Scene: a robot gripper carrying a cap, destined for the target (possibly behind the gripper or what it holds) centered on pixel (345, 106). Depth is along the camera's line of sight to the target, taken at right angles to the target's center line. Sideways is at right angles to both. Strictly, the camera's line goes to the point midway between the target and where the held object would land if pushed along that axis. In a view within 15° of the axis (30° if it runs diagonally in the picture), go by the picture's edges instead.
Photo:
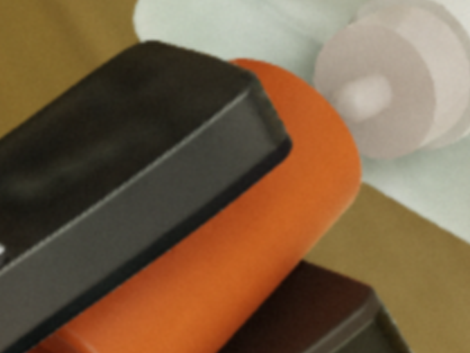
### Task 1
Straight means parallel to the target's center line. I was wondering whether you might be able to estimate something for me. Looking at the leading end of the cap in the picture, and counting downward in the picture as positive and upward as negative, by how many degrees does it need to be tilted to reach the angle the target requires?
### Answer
+18°

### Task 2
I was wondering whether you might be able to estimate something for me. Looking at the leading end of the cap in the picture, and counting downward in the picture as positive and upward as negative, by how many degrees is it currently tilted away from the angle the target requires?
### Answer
-18°

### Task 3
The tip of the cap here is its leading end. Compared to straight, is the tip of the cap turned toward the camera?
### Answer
Yes

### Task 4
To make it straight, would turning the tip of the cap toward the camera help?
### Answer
No
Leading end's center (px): (280, 136)
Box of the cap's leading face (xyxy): [199, 56, 363, 214]
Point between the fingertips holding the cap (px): (267, 192)
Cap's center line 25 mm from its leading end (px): (106, 324)
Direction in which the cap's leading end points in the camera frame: [0.54, -0.58, 0.61]
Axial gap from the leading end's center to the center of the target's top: 12.3 mm
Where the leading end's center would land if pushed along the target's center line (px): (343, 107)
